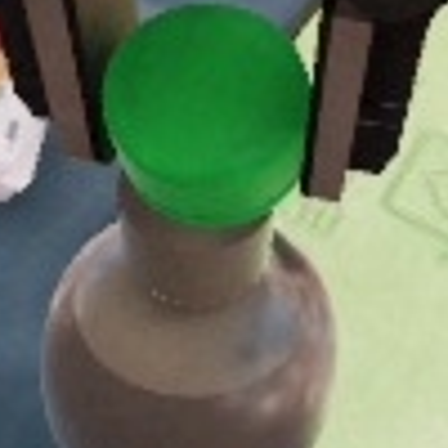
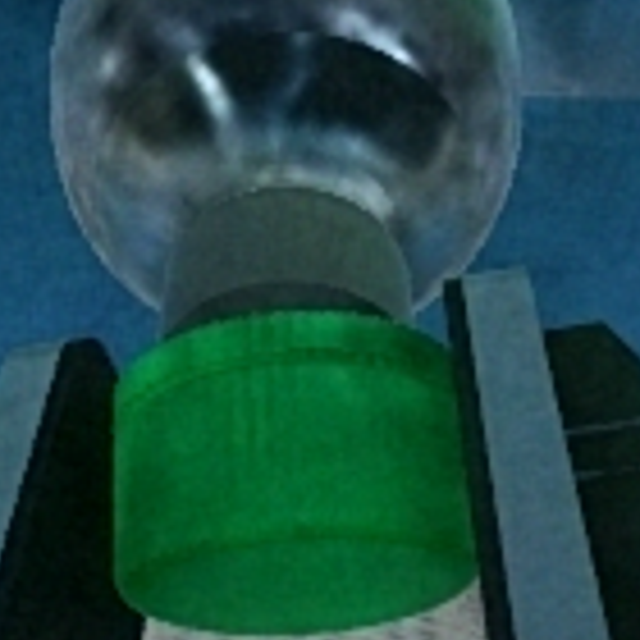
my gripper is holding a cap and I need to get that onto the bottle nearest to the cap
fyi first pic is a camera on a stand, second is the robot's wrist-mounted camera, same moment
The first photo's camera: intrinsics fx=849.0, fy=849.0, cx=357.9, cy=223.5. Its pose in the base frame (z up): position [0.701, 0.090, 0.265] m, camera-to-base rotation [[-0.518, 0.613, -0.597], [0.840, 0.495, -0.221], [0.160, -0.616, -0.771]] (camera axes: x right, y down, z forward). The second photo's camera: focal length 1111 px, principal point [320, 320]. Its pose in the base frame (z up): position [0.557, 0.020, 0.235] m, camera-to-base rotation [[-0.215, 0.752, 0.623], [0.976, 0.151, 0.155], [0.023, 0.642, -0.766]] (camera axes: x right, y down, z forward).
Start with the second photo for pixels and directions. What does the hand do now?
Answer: Swing the cap's rear end 3° to the left and 20° nearer to the camera, pivoting on its leading end. Move the cap 0.54 cm further from the camera. Then slide it straight on.
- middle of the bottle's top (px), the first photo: [198, 188]
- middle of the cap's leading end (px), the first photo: [216, 138]
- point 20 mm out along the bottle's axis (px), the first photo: [200, 98]
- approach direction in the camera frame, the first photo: [-0.16, 0.62, 0.77]
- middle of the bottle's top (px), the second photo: [287, 386]
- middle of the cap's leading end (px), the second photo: [291, 395]
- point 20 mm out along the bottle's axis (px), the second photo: [287, 554]
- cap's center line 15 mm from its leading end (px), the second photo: [300, 561]
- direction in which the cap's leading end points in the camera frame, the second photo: [-0.06, -0.87, 0.49]
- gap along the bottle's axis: 0.69 cm
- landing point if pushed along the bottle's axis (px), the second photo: [291, 343]
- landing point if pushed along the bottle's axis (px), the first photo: [215, 166]
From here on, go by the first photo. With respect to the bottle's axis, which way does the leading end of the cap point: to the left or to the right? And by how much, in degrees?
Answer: right, 6°
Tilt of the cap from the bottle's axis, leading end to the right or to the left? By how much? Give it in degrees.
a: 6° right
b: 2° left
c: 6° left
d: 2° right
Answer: a
